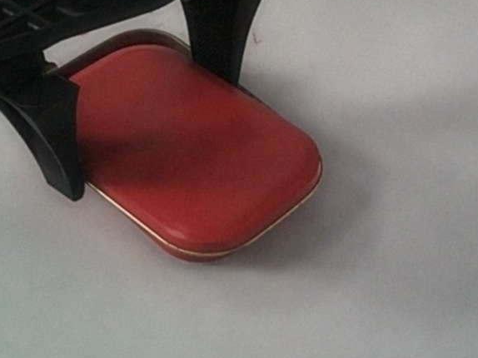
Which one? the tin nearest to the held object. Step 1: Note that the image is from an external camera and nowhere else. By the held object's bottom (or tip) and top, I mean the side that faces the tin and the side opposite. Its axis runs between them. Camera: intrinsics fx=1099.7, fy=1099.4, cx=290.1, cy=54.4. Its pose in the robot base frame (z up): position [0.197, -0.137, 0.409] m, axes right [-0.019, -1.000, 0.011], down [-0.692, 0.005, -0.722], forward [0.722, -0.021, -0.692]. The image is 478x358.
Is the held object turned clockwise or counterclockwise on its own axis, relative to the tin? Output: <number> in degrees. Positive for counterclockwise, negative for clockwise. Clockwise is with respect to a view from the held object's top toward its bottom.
2
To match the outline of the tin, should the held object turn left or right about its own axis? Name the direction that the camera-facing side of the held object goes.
Left
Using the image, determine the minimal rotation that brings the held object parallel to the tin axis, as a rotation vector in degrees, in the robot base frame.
[1, -5, 0]
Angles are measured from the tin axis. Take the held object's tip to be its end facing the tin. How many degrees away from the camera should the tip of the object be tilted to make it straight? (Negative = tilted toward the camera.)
5°
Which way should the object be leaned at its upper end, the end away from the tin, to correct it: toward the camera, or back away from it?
Toward the camera
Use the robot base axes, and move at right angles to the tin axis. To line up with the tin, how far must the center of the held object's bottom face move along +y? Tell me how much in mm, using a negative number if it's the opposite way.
4.3
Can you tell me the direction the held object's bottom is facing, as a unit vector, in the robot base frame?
[-0.08, -0.02, -1.00]
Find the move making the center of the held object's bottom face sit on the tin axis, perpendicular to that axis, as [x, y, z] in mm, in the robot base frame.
[21.9, 4.3, 0.0]
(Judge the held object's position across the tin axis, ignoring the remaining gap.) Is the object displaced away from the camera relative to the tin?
No
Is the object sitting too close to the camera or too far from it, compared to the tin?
Too close
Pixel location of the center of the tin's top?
(169, 120)
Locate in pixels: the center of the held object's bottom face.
(174, 145)
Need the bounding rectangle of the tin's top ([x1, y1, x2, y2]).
[40, 27, 304, 230]
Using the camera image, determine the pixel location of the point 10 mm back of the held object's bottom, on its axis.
(173, 129)
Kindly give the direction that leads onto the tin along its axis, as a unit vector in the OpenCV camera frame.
[-0.01, 0.72, 0.69]
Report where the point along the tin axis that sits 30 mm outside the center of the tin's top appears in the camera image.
(165, 75)
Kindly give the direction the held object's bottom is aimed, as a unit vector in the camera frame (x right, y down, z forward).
[0.01, 0.78, 0.63]
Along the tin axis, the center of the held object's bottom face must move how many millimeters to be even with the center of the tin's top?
7.1 mm
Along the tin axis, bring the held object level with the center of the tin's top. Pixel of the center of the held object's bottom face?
(175, 155)
